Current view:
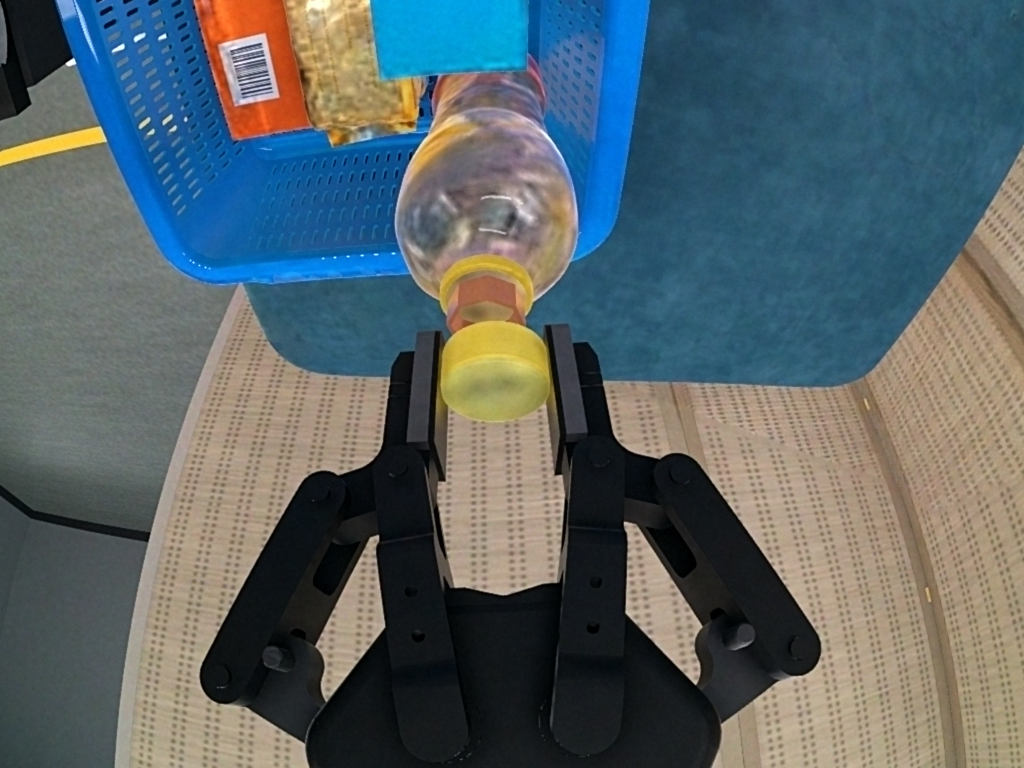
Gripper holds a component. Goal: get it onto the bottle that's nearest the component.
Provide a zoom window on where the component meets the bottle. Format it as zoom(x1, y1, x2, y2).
zoom(370, 250, 550, 430)
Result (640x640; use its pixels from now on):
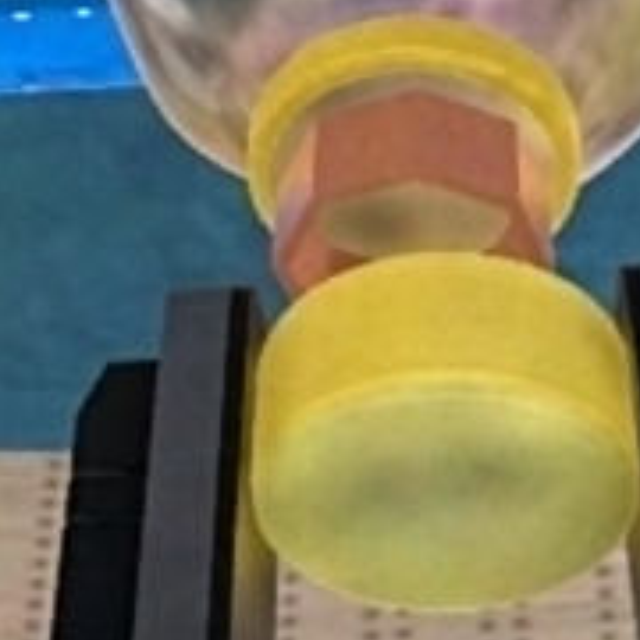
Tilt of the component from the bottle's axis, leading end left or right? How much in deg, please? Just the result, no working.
0°
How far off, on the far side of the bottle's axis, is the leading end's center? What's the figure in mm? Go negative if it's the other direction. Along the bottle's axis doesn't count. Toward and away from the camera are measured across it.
-3.6
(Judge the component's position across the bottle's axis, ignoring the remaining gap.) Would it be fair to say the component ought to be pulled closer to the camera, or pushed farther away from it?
pushed
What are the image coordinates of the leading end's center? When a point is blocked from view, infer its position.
[444, 372]
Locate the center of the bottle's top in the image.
[413, 269]
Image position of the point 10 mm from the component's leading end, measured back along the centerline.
[445, 473]
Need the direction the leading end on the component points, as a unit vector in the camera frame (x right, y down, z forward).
[-0.03, -0.80, 0.60]
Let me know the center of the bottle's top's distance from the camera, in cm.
15.8 cm
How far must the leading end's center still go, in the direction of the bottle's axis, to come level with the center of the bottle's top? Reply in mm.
14.6 mm
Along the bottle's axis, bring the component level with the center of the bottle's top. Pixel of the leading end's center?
[442, 239]
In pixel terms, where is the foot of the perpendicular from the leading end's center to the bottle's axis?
[413, 401]
